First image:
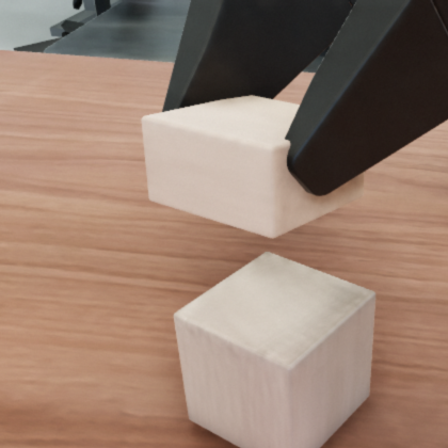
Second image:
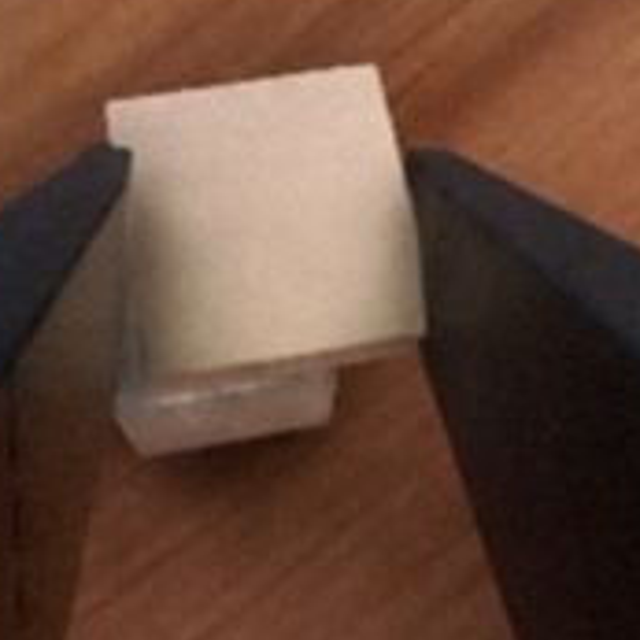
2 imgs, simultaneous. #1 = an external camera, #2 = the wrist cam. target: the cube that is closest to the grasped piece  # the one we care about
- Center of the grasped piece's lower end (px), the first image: (259, 199)
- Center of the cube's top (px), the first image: (277, 301)
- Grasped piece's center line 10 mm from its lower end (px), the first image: (258, 146)
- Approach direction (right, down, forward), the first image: [-0.04, 0.81, 0.59]
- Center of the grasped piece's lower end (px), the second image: (255, 247)
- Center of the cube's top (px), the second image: (207, 283)
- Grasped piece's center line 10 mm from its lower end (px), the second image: (263, 225)
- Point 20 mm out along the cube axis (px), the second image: (199, 227)
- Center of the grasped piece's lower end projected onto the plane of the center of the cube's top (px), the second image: (256, 299)
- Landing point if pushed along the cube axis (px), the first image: (264, 284)

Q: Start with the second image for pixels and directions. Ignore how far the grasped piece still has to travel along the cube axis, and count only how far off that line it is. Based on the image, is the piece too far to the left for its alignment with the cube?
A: No

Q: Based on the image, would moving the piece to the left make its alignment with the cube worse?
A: No

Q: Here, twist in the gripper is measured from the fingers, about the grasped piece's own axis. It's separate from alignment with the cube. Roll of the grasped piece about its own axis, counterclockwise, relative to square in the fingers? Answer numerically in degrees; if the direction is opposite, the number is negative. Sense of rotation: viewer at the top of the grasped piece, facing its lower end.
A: +10

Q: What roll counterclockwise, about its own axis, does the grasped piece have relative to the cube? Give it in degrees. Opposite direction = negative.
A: +1

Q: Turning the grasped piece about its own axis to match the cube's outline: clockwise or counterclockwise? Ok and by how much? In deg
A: 1° clockwise

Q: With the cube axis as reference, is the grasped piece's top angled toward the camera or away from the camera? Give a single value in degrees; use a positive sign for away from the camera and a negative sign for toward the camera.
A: -7

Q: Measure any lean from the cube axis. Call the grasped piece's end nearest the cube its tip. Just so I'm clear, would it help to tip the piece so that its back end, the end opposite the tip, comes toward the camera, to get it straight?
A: No

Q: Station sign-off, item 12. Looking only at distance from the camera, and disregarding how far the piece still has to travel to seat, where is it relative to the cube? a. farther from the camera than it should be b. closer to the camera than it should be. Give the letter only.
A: b

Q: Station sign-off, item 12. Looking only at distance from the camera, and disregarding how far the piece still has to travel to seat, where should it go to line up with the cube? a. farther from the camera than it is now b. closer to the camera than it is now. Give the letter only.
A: a

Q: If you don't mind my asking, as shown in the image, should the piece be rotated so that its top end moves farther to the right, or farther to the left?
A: Its top end should move 4° farther to the left.

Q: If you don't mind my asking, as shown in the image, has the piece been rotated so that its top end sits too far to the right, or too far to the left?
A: Its top end sits 4° too far to the right.

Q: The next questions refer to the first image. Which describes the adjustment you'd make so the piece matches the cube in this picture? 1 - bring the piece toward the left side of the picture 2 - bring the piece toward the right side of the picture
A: 2
